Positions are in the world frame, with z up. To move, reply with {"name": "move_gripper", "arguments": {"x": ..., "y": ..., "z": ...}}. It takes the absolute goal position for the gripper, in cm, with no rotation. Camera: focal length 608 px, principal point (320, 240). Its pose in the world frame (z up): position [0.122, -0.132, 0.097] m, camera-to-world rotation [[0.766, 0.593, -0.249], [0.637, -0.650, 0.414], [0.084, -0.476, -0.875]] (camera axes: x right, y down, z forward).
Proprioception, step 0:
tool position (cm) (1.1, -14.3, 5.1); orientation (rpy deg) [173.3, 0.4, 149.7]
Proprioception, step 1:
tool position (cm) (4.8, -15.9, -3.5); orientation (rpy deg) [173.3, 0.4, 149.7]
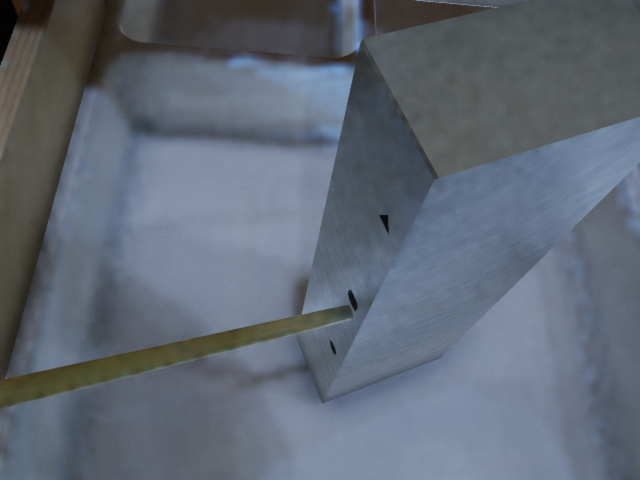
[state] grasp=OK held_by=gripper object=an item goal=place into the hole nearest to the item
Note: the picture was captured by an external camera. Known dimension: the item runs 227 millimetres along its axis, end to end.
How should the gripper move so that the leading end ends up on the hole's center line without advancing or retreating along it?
{"name": "move_gripper", "arguments": {"x": 4.6, "y": -15.8, "z": -3.3}}

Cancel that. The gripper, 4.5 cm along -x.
{"name": "move_gripper", "arguments": {"x": 0.3, "y": -15.9, "z": -3.5}}
